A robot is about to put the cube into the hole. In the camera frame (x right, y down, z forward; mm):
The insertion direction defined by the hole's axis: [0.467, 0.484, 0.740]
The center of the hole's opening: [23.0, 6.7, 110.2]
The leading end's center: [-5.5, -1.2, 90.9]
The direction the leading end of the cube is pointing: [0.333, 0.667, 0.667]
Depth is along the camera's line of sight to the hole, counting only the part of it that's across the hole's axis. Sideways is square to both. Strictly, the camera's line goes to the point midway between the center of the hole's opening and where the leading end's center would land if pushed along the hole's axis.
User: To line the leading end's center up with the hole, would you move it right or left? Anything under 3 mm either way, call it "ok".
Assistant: Right

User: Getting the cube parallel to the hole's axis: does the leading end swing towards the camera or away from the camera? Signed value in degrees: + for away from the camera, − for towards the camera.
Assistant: +5.5

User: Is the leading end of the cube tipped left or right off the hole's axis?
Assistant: Left
